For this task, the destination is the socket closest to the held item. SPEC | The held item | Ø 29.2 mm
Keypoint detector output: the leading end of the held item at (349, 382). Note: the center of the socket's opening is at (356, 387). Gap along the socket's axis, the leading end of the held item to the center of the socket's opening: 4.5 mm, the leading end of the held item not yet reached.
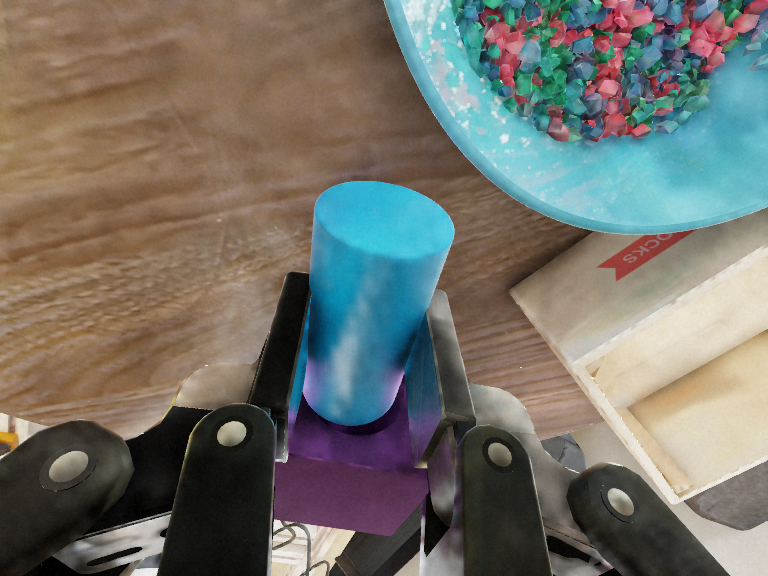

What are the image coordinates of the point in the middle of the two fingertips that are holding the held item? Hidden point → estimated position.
(365, 306)
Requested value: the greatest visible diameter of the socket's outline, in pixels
100 px
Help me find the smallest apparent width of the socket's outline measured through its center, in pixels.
85 px
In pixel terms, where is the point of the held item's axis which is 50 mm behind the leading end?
(378, 251)
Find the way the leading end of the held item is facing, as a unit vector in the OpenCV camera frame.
[-0.18, 0.74, 0.64]
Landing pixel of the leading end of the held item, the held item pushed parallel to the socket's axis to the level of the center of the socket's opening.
(347, 390)
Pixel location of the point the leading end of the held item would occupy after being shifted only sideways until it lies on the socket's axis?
(359, 379)
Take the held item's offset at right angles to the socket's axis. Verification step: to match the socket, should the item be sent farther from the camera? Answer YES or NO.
YES
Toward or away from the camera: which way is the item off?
Toward the camera
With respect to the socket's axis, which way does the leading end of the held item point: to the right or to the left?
Right
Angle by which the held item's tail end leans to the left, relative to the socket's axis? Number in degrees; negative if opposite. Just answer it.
+4
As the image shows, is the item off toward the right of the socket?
No
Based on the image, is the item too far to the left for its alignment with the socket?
Yes
